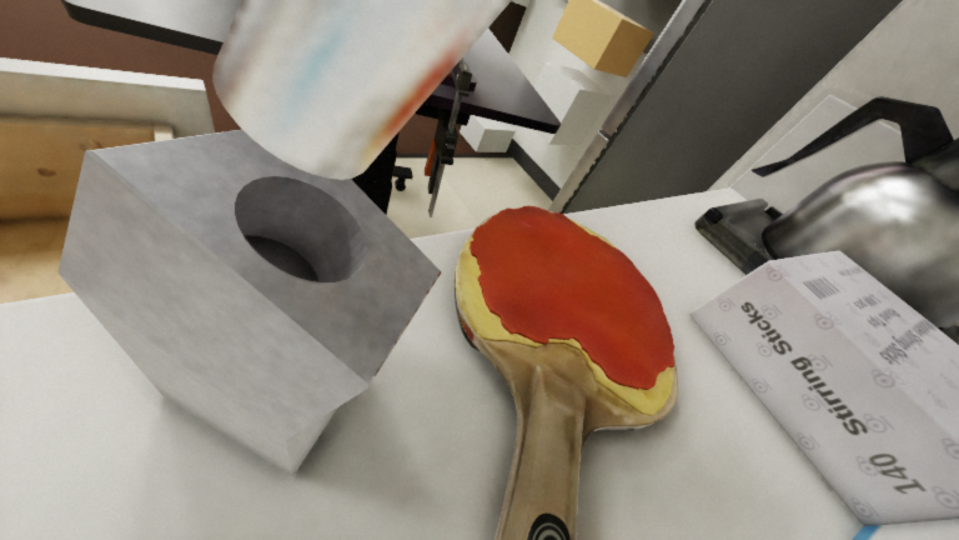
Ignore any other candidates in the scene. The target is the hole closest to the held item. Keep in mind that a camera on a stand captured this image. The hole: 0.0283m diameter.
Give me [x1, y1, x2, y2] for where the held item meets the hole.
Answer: [0, 0, 500, 500]
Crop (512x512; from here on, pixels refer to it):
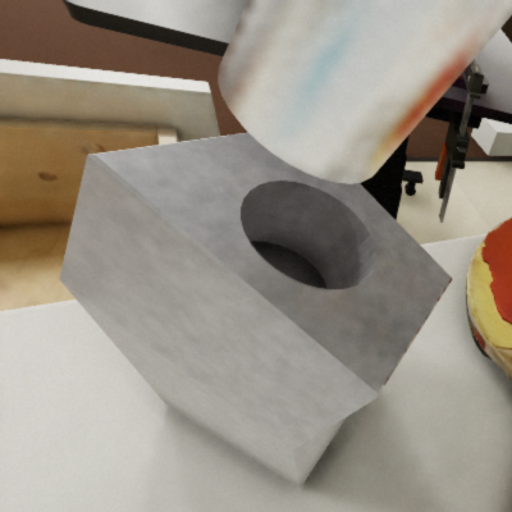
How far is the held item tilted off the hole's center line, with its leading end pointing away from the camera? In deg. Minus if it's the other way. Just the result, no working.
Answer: 0
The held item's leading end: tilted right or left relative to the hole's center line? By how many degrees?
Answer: 1 deg left
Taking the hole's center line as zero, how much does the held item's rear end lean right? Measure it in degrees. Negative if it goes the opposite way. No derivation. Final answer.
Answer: 1
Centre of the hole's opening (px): (317, 233)
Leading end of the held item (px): (306, 128)
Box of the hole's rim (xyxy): [240, 181, 375, 289]
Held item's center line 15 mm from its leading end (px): (352, 58)
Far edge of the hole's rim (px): (337, 199)
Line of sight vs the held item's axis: 59 deg
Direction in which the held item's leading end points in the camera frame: [-0.72, 0.51, 0.46]
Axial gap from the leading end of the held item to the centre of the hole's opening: 19.5 mm
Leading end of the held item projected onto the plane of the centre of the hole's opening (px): (262, 198)
